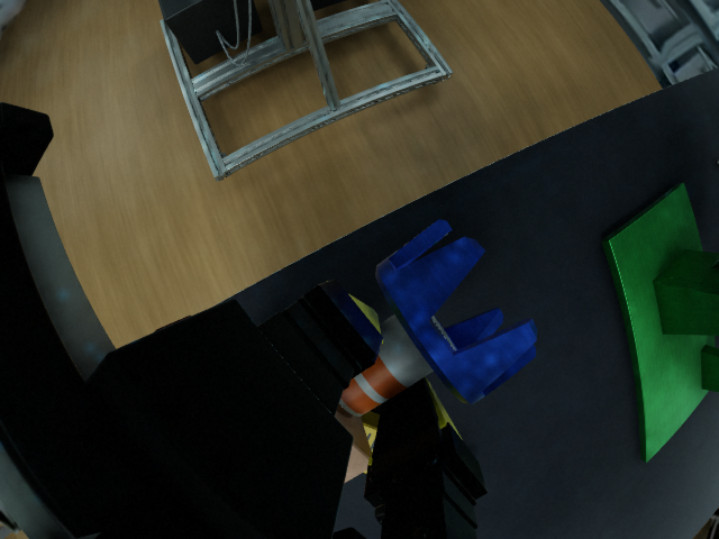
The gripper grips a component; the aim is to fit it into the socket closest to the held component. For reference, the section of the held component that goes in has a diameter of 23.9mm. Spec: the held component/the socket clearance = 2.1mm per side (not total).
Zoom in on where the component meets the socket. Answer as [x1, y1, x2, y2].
[210, 180, 500, 470]
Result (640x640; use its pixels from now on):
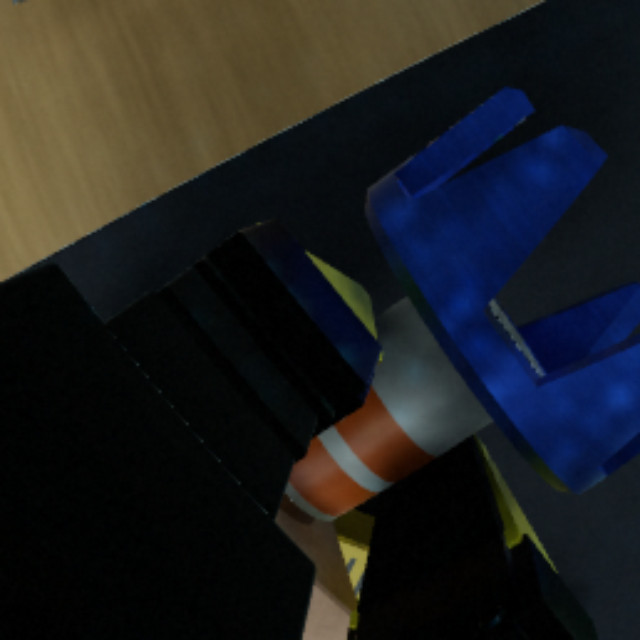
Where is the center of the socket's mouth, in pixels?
[264, 456]
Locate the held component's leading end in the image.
[295, 459]
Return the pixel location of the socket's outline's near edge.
[244, 468]
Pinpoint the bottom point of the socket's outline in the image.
[313, 522]
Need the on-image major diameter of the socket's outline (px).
165 px
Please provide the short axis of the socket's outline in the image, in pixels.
41 px
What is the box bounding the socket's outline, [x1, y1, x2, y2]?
[211, 389, 314, 525]
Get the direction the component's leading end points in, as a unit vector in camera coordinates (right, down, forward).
[-0.79, 0.59, 0.14]
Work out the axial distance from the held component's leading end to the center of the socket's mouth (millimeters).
4 mm
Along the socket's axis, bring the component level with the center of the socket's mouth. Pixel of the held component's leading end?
[274, 473]
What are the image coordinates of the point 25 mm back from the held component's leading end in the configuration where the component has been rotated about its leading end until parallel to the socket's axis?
[417, 371]
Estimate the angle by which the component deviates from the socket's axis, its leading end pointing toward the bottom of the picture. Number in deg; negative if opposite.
-3
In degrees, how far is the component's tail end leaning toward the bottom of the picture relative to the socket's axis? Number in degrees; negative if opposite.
3
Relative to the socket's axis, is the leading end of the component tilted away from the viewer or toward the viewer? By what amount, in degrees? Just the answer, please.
away, 10°
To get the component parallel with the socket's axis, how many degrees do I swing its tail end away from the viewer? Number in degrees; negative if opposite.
10
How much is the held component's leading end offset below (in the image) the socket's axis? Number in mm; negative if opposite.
3
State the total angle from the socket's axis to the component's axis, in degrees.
10°
